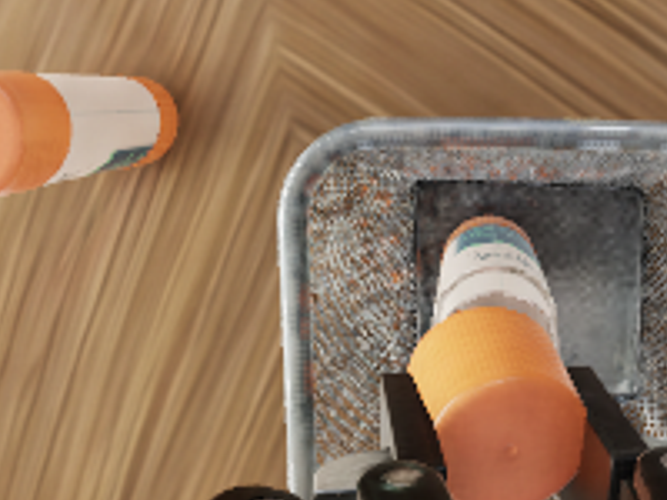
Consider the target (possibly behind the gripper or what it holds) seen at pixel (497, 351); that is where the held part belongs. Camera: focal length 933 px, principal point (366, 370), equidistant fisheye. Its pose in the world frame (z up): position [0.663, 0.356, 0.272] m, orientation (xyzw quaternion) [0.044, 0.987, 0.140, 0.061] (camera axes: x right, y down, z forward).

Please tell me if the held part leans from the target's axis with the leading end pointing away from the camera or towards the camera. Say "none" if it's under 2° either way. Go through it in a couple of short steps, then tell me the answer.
If it were straight, the held part would be seen about 17° from end-on
It's seen about 32° from end-on
Its rear end leans 32 - 17 = 15° away from the camera, so its leading end points towards the camera
Answer: towards
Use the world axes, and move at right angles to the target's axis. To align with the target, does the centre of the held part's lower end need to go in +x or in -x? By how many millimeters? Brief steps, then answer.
Move right ≈ 3.1 mm, along [-1.00, 0.00, 0.00]
Move away from the camera ≈ -1.2 mm, along [0.00, 1.00, 0.00]
x: 3.1 × -1.0 + -1.2 × 0.0 = -3.1 mm
Answer: -x, 3.1 mm
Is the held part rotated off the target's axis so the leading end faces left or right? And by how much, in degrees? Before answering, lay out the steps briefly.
Leading end at (482, 374)
20 mm back along its center line: (504, 435)
If it were straight, that would be at (483, 409)
The difference has a component of 19.2 px right
At about 6.12 px/mm, that's 19.2 / 6.12 = 3.1 mm
Its rear end leans asin(3.1 / 20) = 9° that way, so its leading end points left
Answer: left, 9°
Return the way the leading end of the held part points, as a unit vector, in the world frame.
[0.16, -0.25, -0.95]
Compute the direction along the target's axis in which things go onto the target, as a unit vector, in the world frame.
[0.00, 0.00, -1.00]
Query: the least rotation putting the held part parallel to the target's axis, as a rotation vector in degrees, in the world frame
[15, 9, 0]
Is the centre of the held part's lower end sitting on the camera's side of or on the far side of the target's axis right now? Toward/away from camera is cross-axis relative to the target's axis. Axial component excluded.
far side
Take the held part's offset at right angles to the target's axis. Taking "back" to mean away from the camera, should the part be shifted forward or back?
forward
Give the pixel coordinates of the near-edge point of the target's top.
(493, 290)
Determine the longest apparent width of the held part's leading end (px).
151 px
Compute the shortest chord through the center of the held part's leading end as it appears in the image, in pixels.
128 px
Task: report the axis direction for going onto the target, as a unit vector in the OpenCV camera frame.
[0.11, -0.28, 0.95]
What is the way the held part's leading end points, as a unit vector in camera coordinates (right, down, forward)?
[-0.08, -0.50, 0.86]
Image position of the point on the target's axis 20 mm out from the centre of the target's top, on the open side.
(500, 381)
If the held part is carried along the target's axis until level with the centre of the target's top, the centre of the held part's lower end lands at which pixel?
(481, 358)
